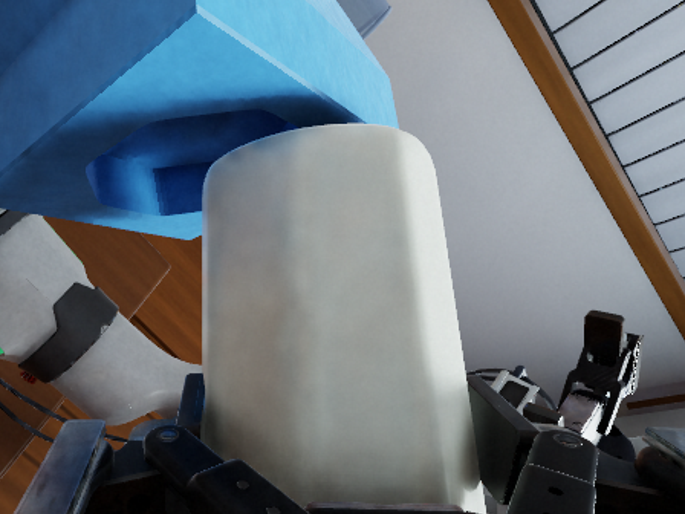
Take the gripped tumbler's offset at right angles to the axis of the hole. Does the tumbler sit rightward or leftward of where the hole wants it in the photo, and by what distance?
Rightward, 34 mm

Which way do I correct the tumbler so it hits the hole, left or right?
left

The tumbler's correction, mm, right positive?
-34 mm

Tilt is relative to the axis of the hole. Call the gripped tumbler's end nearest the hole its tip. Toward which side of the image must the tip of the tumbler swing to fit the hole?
Left

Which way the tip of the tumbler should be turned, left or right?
It should be turned to the left.

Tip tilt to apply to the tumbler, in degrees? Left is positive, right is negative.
+6°

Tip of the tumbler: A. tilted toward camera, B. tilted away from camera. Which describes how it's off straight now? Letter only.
A
